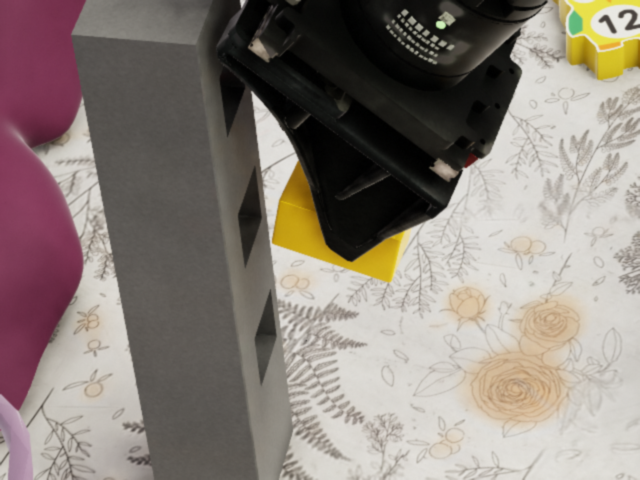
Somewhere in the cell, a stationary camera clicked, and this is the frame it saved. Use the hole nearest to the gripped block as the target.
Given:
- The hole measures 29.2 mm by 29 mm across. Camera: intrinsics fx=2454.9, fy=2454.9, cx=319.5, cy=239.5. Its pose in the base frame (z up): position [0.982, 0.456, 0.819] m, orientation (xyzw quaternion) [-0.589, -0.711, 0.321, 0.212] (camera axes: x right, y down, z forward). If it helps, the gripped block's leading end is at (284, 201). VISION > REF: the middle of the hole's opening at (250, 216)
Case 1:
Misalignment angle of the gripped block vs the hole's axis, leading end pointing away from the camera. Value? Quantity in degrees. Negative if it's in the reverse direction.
-5
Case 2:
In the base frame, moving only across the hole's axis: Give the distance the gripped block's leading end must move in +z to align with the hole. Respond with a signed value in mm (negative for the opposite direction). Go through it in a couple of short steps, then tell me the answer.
Move down in the image ≈ 7.4 mm, along [0.71, 0.00, -0.70]
Move away from the camera ≈ -3.1 mm, along [-0.70, 0.00, -0.71]
z: 7.4 × -0.7 + -3.1 × -0.71 = -3.0 mm
So: -3.0
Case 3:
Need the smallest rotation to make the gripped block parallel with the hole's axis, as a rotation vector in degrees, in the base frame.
[12, 0, 6]
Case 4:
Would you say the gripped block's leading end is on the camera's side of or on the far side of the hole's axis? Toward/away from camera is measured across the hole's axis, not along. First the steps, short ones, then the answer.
Leading end at (284, 201), hole at (250, 216)
Gap along the axis ≈ 12.4 mm
Pushed straight in, it lands at (253, 198)
Its miss has a component of 1.8 px away from the camera
Scale that way ≈ 0.59 px/mm
Offset = 1.8 / 0.59 = 3.1 mm
So: far side
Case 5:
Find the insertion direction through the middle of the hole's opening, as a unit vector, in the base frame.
[0.01, -1.00, 0.00]
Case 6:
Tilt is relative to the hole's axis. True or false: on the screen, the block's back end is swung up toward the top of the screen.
False
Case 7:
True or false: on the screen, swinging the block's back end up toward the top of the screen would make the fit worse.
False
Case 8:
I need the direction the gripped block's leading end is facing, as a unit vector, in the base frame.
[-0.09, -0.97, 0.21]
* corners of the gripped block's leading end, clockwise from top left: (298, 157), (290, 202), (270, 244), (278, 199)
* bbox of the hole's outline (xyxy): [237, 164, 261, 269]
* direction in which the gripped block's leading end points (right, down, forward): [-0.94, -0.31, 0.12]
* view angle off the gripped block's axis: 82 degrees
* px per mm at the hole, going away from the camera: 0.6
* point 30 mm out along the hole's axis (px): (324, 224)
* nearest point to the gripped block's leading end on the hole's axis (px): (281, 219)
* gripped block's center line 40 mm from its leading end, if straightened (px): (384, 210)
